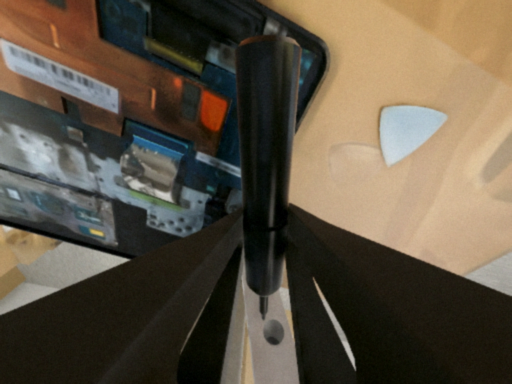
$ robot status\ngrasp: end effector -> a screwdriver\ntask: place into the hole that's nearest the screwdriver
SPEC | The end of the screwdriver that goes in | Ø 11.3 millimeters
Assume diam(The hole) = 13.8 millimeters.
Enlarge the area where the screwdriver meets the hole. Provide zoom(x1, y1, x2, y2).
zoom(220, 270, 330, 380)
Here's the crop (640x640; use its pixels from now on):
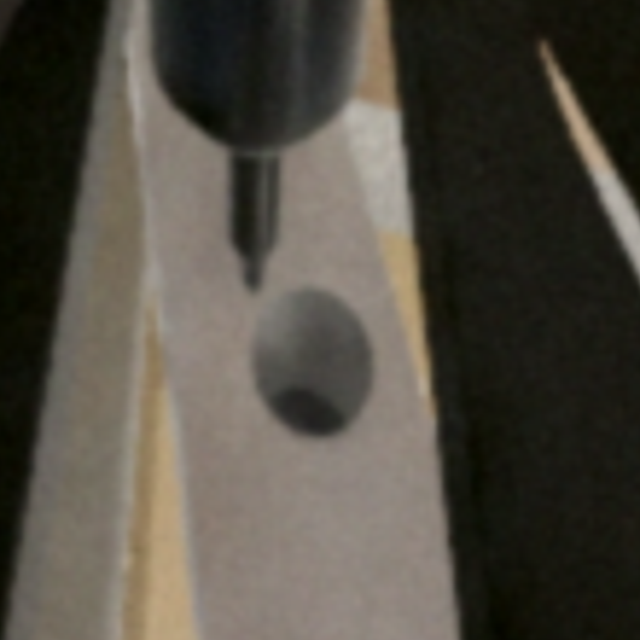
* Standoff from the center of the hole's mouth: 16.9 mm
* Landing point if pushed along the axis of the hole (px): (250, 356)
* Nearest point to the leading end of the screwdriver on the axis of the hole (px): (319, 292)
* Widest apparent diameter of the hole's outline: 151 px
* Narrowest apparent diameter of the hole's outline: 122 px
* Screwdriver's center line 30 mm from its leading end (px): (256, 100)
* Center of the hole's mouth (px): (312, 358)
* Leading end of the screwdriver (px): (253, 290)
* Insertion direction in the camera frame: [0.01, 0.84, 0.54]
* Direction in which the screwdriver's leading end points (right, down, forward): [0.01, 0.90, 0.44]

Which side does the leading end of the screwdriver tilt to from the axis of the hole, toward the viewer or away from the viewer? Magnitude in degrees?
Toward, 6.7 degrees

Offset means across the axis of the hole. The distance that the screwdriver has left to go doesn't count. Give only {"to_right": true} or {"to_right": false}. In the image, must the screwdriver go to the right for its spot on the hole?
{"to_right": true}

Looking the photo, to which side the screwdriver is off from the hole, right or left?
Left
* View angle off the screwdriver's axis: 27.4 degrees
